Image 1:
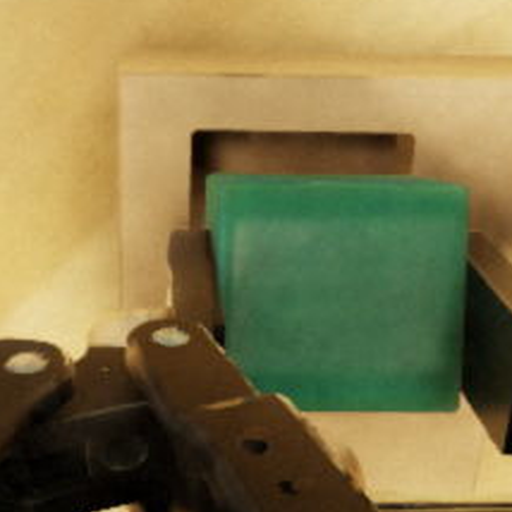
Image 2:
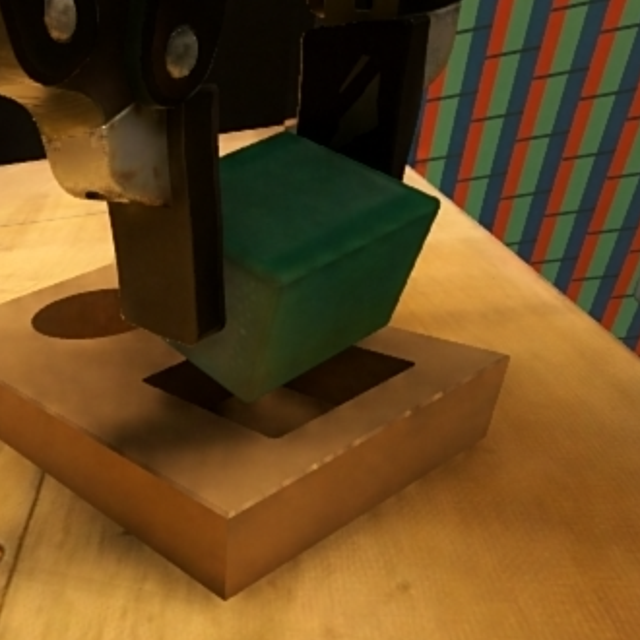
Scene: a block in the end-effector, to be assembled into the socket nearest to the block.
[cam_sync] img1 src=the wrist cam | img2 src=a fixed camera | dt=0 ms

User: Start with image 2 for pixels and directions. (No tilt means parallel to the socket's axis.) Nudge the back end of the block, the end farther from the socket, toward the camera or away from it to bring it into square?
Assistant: Away from it

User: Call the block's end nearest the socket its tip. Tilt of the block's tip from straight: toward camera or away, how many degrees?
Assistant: Away, 14°

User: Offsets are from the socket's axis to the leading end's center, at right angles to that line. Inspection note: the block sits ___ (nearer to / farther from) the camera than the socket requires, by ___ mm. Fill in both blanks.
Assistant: Farther from, 2 mm

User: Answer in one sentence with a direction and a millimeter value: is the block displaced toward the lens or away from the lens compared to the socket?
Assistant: It is displaced 2 mm away from the lens.

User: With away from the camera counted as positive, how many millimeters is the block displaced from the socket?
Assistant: 2 mm

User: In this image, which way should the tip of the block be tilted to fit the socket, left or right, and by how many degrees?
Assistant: Right, 10 degrees

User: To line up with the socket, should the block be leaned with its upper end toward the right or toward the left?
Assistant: Its upper end should be leaned toward the left.

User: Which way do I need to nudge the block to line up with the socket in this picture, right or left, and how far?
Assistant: Right, 5 mm
